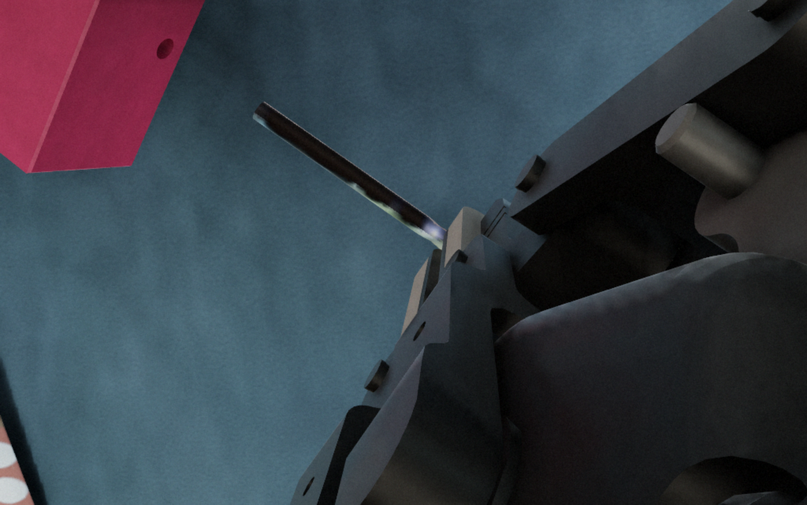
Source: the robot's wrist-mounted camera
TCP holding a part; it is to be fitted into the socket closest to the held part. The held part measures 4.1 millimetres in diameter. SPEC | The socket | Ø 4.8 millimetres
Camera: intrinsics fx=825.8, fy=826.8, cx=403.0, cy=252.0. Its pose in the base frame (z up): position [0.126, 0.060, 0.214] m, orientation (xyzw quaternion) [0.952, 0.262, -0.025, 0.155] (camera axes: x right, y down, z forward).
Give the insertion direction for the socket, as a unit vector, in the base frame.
[-0.96, 0.00, -0.28]
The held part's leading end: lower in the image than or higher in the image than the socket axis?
Higher
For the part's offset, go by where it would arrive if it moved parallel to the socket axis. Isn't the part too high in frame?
Yes
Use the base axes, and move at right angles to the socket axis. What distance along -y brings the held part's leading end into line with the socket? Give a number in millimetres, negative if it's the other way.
+1.6
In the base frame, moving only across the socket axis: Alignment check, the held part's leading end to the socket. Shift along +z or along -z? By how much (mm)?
-z, 2.9 mm
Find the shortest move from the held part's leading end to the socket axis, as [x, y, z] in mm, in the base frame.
[0.8, -1.6, -2.9]
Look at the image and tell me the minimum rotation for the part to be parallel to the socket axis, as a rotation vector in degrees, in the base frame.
[-1, -11, 3]
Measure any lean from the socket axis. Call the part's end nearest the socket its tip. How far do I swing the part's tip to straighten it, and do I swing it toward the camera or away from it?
11°, away from the camera
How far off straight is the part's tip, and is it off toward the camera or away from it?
11°, toward the camera
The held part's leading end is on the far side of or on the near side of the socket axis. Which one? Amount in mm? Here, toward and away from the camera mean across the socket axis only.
Near side, 3.3 mm
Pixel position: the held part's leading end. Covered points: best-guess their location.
(259, 110)
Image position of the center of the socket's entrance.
(165, 48)
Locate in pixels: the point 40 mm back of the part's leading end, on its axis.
(423, 225)
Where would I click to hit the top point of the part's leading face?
(264, 101)
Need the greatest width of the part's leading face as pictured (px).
20 px
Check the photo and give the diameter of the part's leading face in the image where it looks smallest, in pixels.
6 px
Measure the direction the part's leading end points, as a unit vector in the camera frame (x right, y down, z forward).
[-0.82, -0.57, 0.04]
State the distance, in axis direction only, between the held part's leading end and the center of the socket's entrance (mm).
27.6 mm
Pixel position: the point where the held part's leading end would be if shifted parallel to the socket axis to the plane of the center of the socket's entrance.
(159, 40)
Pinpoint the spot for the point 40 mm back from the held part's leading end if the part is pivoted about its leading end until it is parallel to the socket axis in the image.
(418, 222)
